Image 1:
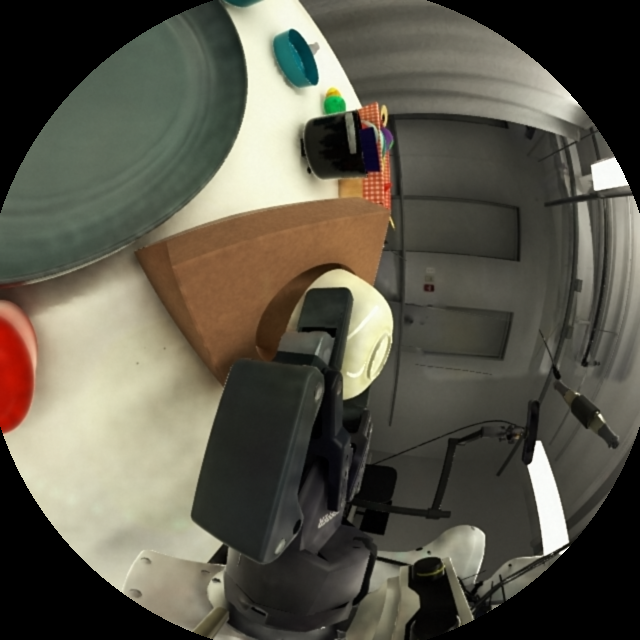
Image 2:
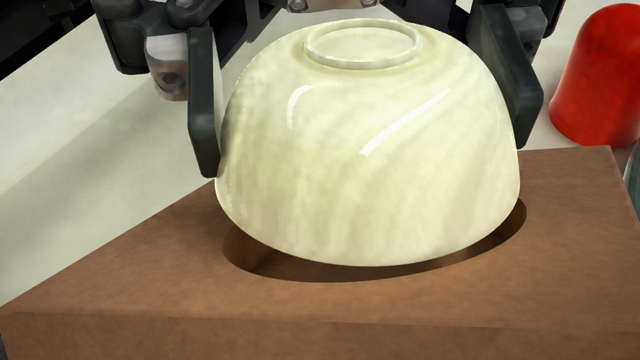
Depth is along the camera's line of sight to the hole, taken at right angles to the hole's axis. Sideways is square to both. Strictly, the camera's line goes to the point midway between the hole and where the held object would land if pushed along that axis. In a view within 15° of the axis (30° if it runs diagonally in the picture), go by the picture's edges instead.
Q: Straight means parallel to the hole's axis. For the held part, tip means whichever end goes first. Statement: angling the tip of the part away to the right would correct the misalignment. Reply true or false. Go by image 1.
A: true

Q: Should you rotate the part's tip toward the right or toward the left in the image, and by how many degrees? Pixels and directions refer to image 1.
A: Toward the right, 20°

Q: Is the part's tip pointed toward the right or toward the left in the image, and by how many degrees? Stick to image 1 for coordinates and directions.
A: Toward the left, 20°
